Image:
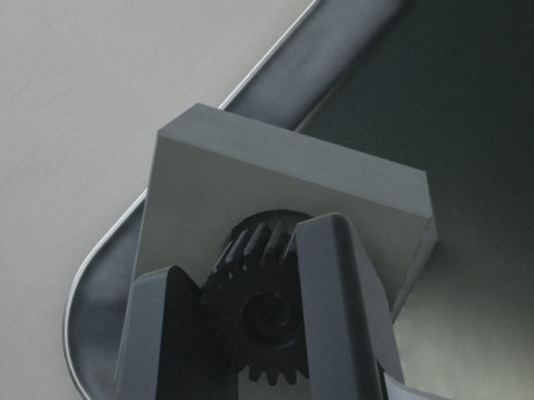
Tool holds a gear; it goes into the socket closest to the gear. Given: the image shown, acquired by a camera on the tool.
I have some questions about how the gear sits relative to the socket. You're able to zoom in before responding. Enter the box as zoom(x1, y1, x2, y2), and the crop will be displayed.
zoom(170, 160, 410, 400)
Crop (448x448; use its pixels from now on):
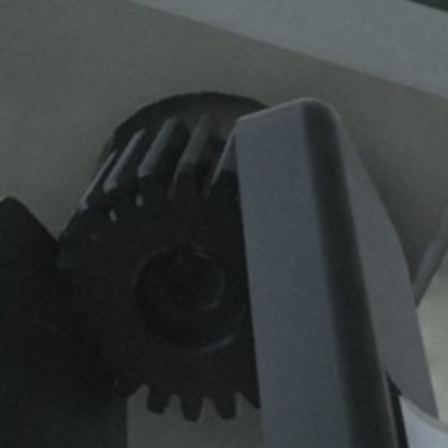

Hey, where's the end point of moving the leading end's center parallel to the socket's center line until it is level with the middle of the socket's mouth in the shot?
(224, 198)

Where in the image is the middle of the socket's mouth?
(216, 212)

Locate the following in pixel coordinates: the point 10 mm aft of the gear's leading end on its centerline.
(192, 288)

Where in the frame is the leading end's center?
(212, 232)

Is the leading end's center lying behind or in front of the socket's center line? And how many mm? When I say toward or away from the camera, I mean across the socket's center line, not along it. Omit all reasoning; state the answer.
1.6 mm in front

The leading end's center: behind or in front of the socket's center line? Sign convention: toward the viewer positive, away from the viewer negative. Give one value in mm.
1.6

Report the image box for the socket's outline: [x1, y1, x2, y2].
[91, 92, 347, 321]

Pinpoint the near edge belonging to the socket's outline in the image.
(256, 100)

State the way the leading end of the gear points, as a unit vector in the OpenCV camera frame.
[0.18, -0.29, 0.94]

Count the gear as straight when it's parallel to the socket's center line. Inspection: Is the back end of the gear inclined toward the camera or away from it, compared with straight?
The back end is inclined 5.1° toward the camera.

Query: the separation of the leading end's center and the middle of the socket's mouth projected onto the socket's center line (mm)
6.1

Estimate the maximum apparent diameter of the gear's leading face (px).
255

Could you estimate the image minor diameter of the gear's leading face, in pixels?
229
